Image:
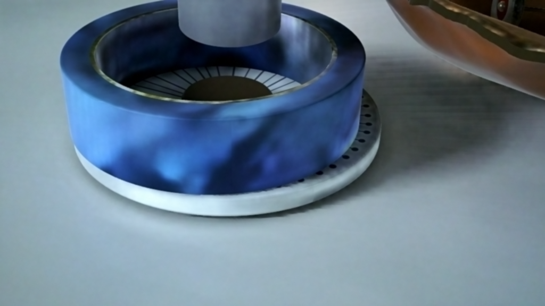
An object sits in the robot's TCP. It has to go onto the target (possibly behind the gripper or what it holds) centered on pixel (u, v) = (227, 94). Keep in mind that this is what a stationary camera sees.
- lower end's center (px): [229, 22]
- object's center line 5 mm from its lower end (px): [229, 7]
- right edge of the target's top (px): [274, 94]
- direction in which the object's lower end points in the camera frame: [-0.04, 0.80, 0.60]
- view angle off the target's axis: 63 degrees
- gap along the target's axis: 22.7 mm
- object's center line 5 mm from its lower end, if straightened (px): [229, 7]
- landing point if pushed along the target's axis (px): [230, 88]
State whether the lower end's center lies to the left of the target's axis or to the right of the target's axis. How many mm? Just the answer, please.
1.0 mm right
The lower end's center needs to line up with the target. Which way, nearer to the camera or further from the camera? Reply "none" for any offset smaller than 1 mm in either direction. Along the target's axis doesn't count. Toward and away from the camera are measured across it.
nearer
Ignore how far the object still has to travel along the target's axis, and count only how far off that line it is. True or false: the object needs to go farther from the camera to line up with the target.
False
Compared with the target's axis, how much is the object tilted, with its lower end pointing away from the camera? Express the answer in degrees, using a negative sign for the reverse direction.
5
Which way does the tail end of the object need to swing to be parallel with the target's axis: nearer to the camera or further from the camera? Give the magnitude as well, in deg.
5 degrees further
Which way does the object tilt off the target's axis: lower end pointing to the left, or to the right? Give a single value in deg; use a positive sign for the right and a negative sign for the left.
0
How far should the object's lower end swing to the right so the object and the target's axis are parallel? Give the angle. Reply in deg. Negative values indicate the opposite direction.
0
